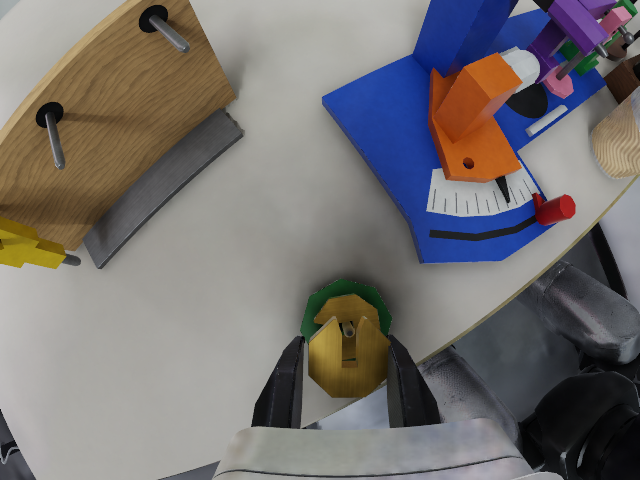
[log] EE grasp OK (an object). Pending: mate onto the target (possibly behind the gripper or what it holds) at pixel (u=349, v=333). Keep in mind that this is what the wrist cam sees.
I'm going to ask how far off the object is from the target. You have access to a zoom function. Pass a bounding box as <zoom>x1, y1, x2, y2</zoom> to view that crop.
<zoom>270, 290, 400, 420</zoom>
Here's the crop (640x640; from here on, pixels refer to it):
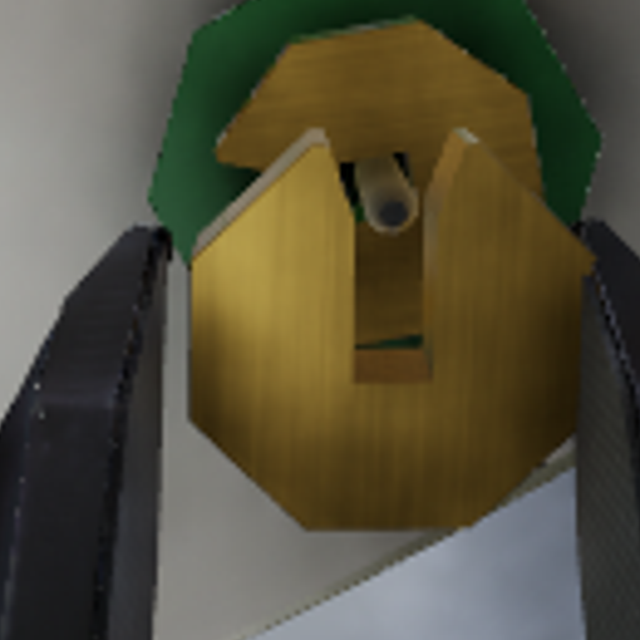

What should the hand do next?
Move the object 1.3 mm to the right and 8.3 mm toward the top of the picture. Then guide it straight on.

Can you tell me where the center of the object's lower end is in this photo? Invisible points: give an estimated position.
[384, 312]

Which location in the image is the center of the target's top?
[392, 212]

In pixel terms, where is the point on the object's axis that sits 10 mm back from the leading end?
[391, 336]

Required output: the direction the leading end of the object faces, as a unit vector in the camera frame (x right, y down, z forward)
[0.03, 0.13, 0.99]

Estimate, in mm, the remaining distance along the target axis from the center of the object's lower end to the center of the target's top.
Can't tell exactly from nearly end-on: roughly 6 to 24 mm. A look from the side would settle it.

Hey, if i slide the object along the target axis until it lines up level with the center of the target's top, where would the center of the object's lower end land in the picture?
[379, 291]

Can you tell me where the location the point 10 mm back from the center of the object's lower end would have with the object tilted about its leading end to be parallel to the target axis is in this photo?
[391, 336]
